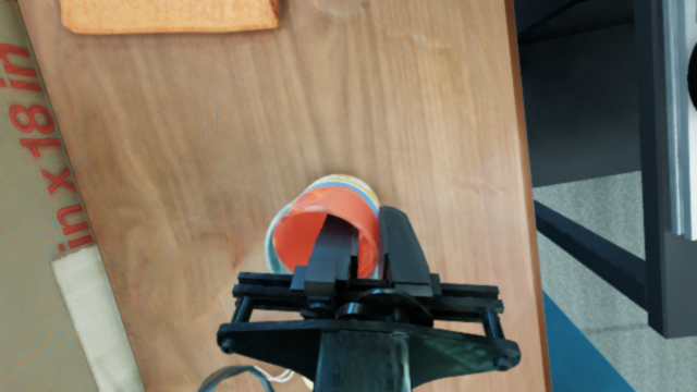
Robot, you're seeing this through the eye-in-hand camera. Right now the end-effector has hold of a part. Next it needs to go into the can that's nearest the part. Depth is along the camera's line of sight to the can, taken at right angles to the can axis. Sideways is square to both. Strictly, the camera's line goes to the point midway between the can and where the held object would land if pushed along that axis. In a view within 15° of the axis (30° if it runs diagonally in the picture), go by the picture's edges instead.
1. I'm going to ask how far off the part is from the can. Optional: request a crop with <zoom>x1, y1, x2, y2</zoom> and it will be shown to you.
<zoom>110, 0, 490, 380</zoom>
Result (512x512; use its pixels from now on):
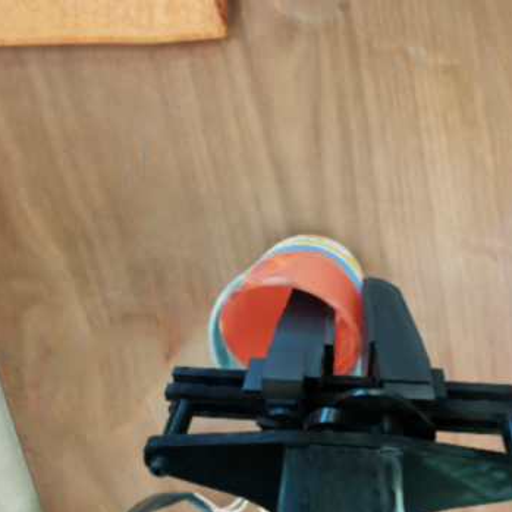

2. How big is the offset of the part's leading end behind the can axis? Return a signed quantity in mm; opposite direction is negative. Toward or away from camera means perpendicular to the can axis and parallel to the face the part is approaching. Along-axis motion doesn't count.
-29.4

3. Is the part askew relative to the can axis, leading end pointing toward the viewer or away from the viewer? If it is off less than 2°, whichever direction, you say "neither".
toward

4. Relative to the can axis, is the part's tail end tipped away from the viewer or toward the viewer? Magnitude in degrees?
away, 25°

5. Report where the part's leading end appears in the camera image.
[311, 279]

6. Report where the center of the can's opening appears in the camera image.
[286, 341]

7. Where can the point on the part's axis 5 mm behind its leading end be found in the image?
[308, 288]

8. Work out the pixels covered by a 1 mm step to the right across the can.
2.5

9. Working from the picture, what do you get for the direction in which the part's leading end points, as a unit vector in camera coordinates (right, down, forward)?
[0.22, -0.57, 0.79]

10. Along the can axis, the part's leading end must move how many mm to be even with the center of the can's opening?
7.9 mm

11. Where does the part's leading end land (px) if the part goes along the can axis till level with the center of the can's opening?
[313, 275]

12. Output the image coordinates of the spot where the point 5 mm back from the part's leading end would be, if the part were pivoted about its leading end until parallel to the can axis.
[309, 283]

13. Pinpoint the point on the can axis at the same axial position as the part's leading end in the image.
[283, 349]

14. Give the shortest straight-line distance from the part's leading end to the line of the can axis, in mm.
29.5 mm
